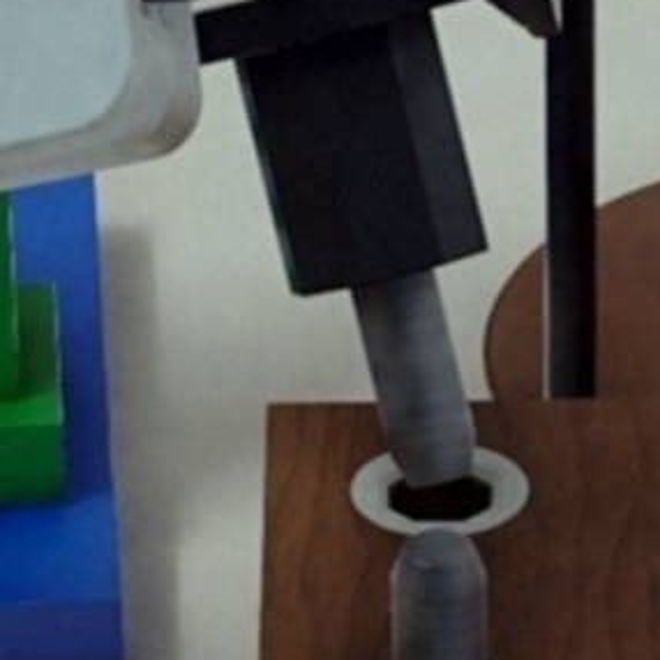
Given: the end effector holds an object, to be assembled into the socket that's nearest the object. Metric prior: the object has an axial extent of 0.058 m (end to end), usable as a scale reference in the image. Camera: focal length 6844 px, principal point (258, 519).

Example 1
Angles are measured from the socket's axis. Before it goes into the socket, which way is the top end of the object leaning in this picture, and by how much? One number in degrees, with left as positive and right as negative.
13°
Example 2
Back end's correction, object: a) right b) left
a
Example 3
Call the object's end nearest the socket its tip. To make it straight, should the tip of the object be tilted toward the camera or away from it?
The tip should be tilted 26° away from the camera.
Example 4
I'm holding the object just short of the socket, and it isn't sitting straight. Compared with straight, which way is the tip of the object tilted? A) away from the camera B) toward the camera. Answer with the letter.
B
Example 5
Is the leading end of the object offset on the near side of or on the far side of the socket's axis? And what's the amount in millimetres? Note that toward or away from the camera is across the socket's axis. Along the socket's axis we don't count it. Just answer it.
near side, 1.9 mm
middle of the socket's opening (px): (439, 489)
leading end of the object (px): (441, 480)
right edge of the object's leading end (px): (476, 471)
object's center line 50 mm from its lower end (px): (335, 49)
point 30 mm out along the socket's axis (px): (436, 259)
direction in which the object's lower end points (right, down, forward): [0.24, 0.97, 0.09]
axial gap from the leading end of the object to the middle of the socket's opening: 2.4 mm
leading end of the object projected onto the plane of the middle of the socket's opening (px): (441, 498)
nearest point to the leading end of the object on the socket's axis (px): (439, 471)
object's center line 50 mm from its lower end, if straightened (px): (435, 89)
